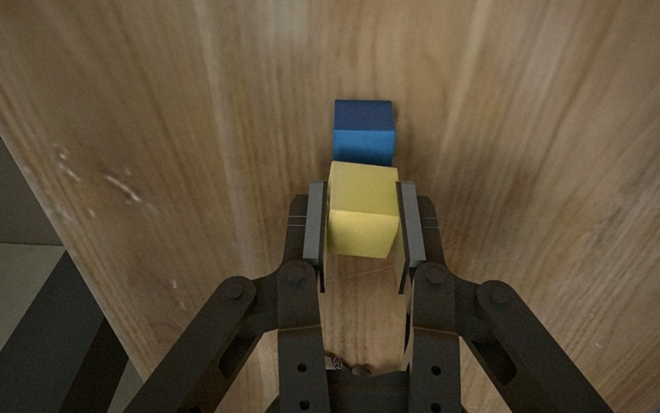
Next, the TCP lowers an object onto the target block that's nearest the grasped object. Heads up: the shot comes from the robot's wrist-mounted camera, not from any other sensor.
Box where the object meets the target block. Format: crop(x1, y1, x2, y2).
crop(290, 100, 440, 250)
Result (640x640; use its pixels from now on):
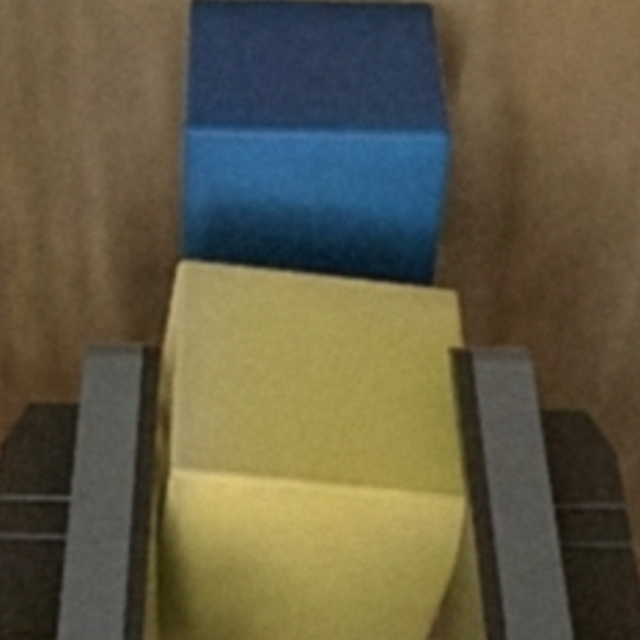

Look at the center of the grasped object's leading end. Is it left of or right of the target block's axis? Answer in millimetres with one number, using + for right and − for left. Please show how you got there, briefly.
Leading end at [295, 369], target block at [309, 241]
Gap along the axis ≈ 11.2 mm
Pushed straight on, it lands at [293, 297]
Its miss has a component of 17.8 px left
Scale that way ≈ 10.09 px/mm
Offset = 17.8 / 10.09 = 1.8 mm
So: -1.8

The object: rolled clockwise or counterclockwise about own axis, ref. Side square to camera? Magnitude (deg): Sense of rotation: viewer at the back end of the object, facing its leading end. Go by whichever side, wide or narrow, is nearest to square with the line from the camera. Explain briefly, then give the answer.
Across its leading end, its midline runs from [161, 354] to [427, 383]
Square to the camera, that would run from [161, 372] to [430, 366]
So it's rolled about 11° clockwise
So: clockwise, 11 deg

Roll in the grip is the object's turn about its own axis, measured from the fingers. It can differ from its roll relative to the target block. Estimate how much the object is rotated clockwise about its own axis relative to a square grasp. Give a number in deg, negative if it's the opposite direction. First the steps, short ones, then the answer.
Across its leading end, its midline runs from [161, 354] to [427, 383]
Square in the fingers, that would run from [160, 367] to [430, 371]
So it's rolled about 8° clockwise
So: 8

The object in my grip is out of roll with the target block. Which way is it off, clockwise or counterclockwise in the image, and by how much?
Clockwise, by 7°.

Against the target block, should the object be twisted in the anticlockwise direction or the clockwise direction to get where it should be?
anticlockwise

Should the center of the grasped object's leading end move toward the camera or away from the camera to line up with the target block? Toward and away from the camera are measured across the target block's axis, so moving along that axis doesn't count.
toward

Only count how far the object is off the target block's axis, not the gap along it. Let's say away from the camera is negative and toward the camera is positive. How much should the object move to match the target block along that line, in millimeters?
+6.8 mm

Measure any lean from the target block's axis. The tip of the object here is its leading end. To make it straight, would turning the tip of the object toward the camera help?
No

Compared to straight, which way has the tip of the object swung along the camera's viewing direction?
Toward the camera
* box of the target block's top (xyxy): [178, 127, 454, 346]
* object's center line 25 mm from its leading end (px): [299, 576]
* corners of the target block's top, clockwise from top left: [181, 127], [454, 134], [427, 346], [178, 339]
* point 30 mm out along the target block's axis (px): [316, 448]
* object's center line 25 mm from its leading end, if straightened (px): [299, 556]
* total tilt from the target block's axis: 6 deg
